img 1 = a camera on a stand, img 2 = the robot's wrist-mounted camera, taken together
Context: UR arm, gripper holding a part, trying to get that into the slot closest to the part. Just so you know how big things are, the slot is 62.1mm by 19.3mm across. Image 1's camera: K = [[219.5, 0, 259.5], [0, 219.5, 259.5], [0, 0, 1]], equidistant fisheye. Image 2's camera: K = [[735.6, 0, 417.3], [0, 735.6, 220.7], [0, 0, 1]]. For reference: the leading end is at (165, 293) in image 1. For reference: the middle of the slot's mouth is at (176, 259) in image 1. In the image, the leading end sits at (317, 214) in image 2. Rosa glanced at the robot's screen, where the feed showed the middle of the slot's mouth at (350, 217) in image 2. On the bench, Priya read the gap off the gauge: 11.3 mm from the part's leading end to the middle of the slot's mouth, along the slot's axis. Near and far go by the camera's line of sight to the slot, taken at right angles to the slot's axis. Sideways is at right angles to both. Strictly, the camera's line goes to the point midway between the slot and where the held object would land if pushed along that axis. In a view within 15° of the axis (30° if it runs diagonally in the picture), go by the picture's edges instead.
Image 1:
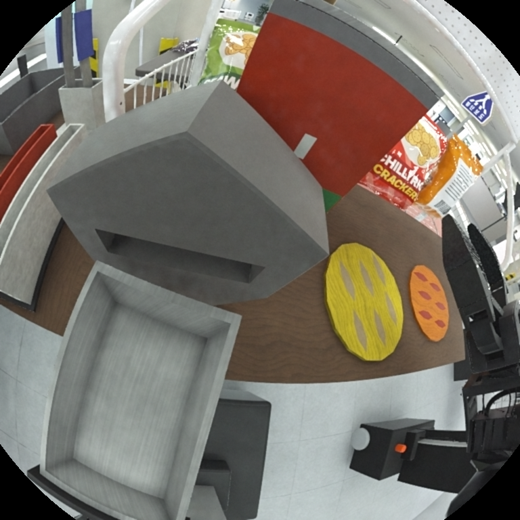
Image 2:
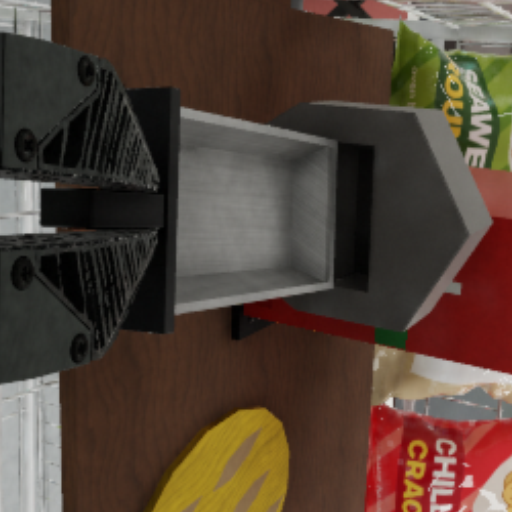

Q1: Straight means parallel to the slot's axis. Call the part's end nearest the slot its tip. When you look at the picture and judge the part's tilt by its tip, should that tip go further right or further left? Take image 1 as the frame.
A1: The tip should go further left.

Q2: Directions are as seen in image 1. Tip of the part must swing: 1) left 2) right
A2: 1

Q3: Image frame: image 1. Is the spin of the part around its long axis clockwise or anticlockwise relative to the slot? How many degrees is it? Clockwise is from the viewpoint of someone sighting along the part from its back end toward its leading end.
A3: 6° anticlockwise

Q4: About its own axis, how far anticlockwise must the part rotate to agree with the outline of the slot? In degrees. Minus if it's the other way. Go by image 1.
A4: -6

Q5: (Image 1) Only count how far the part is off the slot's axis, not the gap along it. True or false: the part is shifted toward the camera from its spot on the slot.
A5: False

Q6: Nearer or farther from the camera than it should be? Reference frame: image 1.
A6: farther
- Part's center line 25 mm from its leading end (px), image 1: (143, 354)
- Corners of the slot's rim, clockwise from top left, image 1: (94, 228), (266, 267), (249, 283), (108, 252)
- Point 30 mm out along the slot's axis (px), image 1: (159, 341)
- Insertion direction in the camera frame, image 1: [0.07, -0.90, 0.44]
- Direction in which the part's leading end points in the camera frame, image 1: [0.24, -0.85, 0.48]
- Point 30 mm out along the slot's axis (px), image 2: (313, 230)
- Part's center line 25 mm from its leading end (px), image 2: (283, 213)
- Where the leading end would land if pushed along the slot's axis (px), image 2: (331, 209)
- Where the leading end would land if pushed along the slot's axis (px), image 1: (171, 267)

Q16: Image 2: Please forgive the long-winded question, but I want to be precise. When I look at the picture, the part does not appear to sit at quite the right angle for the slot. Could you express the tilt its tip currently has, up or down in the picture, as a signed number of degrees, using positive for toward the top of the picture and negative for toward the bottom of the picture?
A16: -9°

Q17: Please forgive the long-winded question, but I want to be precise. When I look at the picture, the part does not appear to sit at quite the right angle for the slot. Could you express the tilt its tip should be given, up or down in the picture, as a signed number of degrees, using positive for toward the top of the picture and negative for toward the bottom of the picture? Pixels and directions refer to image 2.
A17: +9°

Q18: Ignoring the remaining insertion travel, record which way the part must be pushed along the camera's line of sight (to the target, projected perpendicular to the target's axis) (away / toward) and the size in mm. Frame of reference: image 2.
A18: Toward, 7.8 mm

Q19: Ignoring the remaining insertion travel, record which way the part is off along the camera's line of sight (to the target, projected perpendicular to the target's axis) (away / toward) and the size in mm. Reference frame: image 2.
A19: Away, 7.8 mm
